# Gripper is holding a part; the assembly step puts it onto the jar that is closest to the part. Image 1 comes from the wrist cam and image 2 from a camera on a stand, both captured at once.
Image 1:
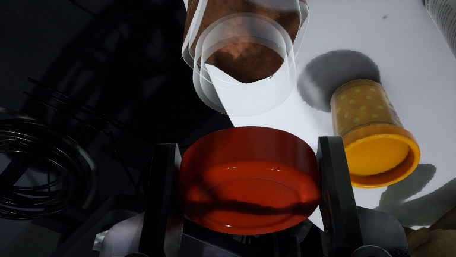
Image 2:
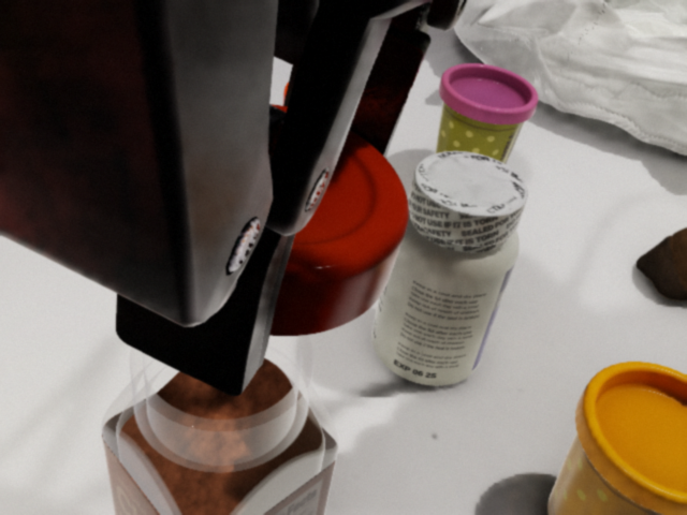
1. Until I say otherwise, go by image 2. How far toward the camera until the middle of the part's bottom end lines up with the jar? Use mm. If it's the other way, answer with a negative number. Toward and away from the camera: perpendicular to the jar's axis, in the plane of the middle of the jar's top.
-3
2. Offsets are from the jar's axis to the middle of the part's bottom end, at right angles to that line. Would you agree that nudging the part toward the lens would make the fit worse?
Yes
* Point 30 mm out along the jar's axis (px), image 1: (246, 139)
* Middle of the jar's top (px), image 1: (244, 79)
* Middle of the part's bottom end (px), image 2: (268, 237)
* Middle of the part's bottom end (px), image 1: (248, 167)
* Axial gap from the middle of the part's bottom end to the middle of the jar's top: 35 mm
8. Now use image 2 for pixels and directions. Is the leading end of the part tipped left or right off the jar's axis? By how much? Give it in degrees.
Left, 6°
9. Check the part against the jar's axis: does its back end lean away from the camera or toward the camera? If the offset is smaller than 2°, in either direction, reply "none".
Toward
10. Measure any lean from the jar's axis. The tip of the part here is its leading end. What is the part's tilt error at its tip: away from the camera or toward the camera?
The tip is off by 3° away from the camera.
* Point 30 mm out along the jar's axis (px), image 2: (227, 245)
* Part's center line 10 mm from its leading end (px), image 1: (249, 194)
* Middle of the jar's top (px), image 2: (224, 353)
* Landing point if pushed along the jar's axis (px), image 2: (258, 366)
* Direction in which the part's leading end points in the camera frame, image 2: [-0.23, 0.70, 0.68]
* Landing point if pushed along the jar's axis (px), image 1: (246, 96)
